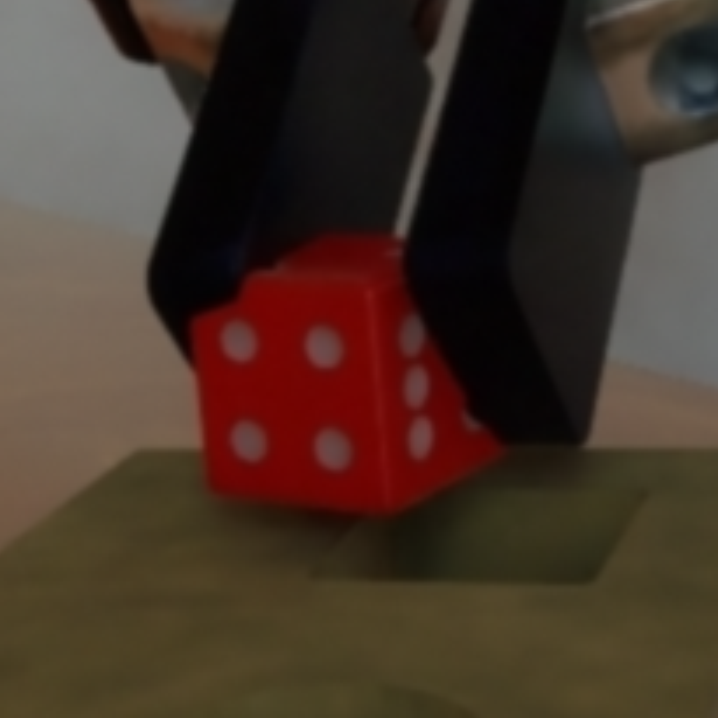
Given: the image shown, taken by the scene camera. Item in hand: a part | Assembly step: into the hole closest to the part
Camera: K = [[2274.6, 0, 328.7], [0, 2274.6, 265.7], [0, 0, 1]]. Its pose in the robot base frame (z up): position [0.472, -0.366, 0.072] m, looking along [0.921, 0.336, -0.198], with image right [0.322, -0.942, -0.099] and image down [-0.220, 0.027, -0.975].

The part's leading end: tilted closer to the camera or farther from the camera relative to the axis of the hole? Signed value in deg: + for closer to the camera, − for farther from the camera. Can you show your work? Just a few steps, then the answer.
If it were straight, the part would be seen about 73° from end-on
It's seen about 74° from end-on
Its upper end leans 74 - 73 = 1° farther from the camera, so its leading end points closer to the camera
Answer: 1
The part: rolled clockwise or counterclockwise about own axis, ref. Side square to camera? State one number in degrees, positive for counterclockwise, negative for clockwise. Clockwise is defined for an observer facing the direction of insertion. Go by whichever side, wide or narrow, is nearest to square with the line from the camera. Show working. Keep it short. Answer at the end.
Across its leading end, its midline runs from [269, 466] to [455, 485]
Square to the camera, that would run from [248, 485] to [471, 465]
So it's rolled about 35° clockwise
Answer: -35
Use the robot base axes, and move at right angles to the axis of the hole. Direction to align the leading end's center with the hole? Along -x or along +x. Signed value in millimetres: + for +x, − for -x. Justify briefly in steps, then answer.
Move right ≈ 8.0 mm, along [0.31, -0.95, 0.00]
Move farther from the camera ≈ -5.4 mm, along [0.95, 0.31, 0.00]
x: 8.0 × 0.31 + -5.4 × 0.95 = -2.6 mm
Answer: -2.6
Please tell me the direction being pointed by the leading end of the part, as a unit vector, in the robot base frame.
[-0.01, 0.01, -1.00]
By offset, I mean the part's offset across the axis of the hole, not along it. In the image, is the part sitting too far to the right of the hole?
No
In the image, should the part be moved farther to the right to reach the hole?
Yes
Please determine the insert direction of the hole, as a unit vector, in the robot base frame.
[0.00, 0.00, -1.00]
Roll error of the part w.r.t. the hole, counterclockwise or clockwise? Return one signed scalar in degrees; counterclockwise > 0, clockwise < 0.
-16
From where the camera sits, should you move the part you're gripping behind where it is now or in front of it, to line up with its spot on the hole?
In front
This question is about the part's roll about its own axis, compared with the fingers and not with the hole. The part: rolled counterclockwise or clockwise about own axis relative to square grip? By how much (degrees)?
Clockwise, 12°
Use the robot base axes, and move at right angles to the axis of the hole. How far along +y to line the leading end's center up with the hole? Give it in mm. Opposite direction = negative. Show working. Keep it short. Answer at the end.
Move right ≈ 8.0 mm, along [0.31, -0.95, 0.00]
Move farther from the camera ≈ -5.4 mm, along [0.95, 0.31, 0.00]
y: 8.0 × -0.95 + -5.4 × 0.31 = -9.3 mm
Answer: -9.3
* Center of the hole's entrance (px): [483, 532]
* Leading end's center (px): [359, 475]
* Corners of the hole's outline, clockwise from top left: [390, 488], [651, 489], [592, 585], [302, 579]
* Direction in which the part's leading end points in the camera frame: [0.09, 0.98, 0.19]
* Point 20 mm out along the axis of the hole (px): [457, 241]
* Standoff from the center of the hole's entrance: 3.1 mm
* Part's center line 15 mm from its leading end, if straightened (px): [338, 264]
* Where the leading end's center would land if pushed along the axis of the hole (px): [364, 519]
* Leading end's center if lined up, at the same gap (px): [479, 488]
